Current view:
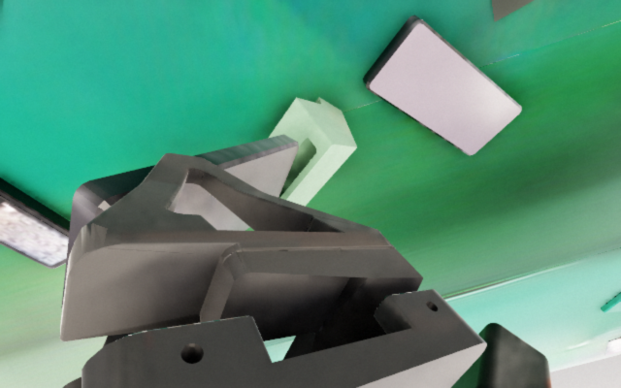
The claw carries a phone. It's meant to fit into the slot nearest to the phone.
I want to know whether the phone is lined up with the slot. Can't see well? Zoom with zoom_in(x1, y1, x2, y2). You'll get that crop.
zoom_in(140, 70, 380, 310)
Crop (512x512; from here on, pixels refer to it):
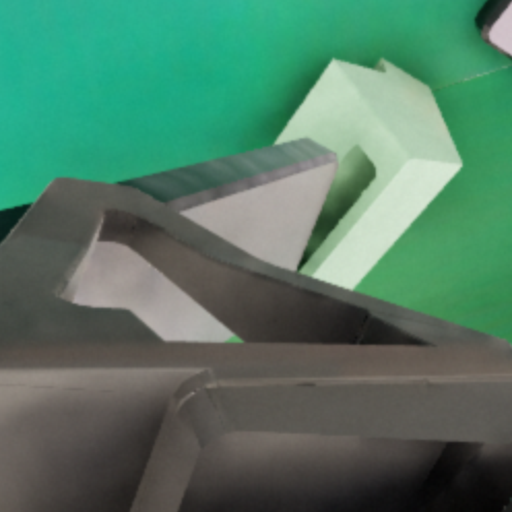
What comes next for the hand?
Tilt the phone's rear end 12.7 degrees toward the top of the picture and 14.5 degrees further from the camera, pivoting on its leading end. Turn it 15.7 degrees clockwise, as seen from its rear end. Move the phone 1.4 mm toward the top of the picture and 3.3 mm further from the camera. Then guide it straight in.
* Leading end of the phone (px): (296, 224)
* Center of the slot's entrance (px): (317, 220)
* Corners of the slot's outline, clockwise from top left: (356, 141), (380, 172), (282, 292), (262, 262)
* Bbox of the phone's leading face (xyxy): [253, 138, 344, 304]
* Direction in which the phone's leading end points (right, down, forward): [0.40, -0.26, 0.88]
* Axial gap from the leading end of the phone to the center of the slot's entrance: 12.7 mm
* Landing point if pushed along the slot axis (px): (325, 225)
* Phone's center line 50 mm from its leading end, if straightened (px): (149, 223)
